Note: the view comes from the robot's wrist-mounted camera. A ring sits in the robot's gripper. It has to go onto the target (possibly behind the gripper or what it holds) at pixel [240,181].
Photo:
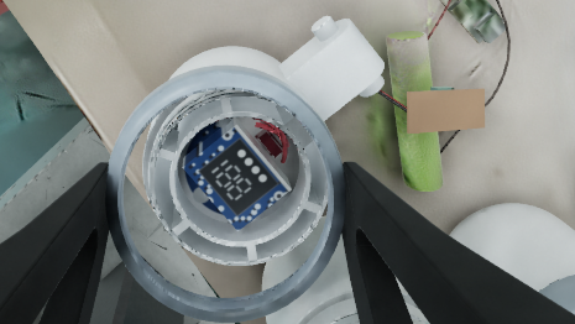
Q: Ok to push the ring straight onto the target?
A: No. Tilt the ring's tail end 12° away from the viewer, pivoting on its leading end. Move the ring 4 mm to the right and 5 mm away from the viewer. Then guide it straight on.
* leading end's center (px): [224, 181]
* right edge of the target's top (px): [331, 170]
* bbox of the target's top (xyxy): [149, 92, 331, 266]
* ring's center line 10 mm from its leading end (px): [225, 194]
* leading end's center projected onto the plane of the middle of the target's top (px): [223, 165]
